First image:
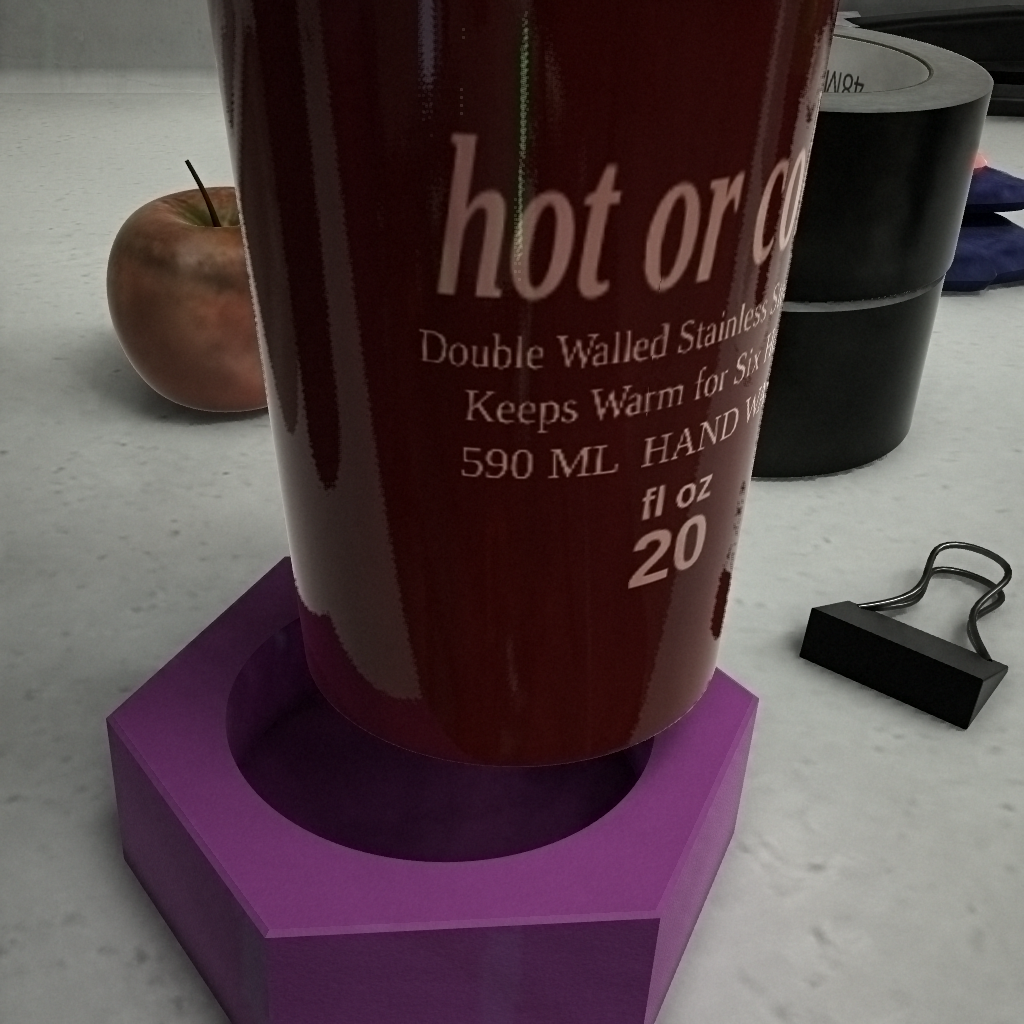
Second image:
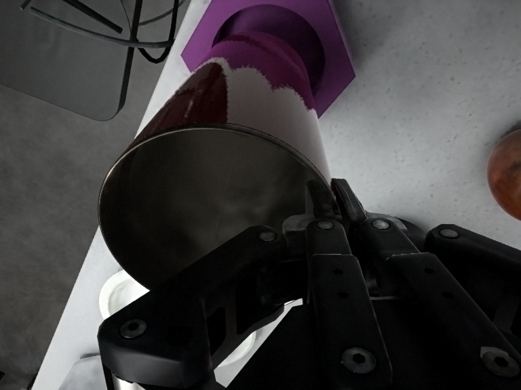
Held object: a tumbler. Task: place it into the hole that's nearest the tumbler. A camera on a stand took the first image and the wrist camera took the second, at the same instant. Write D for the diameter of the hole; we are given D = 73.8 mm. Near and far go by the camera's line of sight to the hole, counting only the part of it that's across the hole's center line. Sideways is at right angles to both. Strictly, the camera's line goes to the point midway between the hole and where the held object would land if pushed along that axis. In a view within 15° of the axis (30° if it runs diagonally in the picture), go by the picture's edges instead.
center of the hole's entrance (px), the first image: [442, 705]
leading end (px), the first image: [511, 640]
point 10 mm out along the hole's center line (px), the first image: [444, 659]
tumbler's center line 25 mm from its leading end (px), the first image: [513, 510]
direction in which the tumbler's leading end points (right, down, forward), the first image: [-0.01, 0.88, 0.47]
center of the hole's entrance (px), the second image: [266, 65]
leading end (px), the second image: [253, 87]
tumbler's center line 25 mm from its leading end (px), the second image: [249, 103]
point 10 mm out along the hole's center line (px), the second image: [264, 71]
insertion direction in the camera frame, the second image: [0.14, -0.58, 0.80]
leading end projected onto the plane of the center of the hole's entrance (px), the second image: [256, 79]
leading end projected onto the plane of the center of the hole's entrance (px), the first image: [507, 703]

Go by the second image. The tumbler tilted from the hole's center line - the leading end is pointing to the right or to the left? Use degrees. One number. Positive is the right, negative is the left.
-3

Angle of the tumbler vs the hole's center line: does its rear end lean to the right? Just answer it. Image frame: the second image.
yes

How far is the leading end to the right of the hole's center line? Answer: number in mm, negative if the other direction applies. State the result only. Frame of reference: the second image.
-2.7

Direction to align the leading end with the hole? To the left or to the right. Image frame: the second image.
right

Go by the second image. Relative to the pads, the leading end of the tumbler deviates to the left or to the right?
right

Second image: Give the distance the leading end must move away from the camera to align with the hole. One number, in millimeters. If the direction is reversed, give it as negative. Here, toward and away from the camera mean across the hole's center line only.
-11.0

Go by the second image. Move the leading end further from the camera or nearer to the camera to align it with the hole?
nearer
